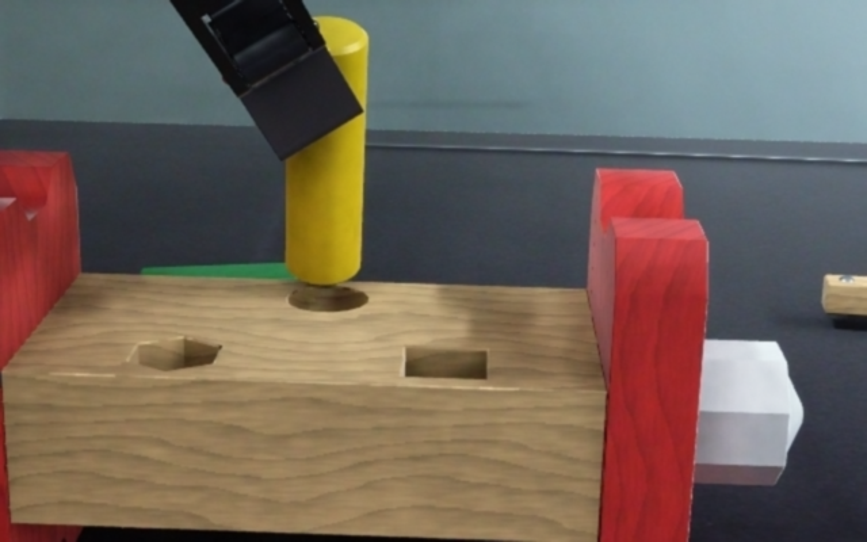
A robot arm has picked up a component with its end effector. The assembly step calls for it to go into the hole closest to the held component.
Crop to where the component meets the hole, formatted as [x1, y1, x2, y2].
[130, 110, 390, 370]
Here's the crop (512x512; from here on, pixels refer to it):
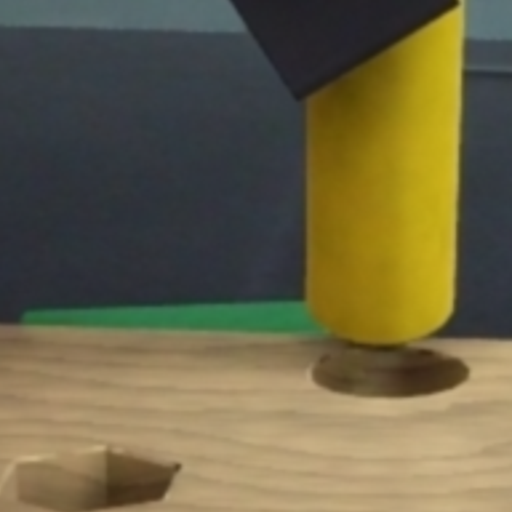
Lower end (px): [379, 309]
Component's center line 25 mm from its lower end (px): [383, 106]
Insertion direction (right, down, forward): [-0.02, 0.95, 0.30]
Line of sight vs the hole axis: 71 degrees
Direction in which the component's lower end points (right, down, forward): [-0.06, 0.82, 0.56]
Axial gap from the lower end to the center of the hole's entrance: 4.2 mm
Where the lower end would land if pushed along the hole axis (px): [379, 346]
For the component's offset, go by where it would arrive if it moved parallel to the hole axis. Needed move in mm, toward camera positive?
8.6 mm
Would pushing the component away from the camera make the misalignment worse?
Yes
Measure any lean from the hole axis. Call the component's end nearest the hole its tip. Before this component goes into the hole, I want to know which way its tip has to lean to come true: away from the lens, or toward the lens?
Toward the lens
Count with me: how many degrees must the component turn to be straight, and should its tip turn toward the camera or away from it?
17 degrees, toward the camera.
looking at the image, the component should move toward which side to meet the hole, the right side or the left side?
the right side
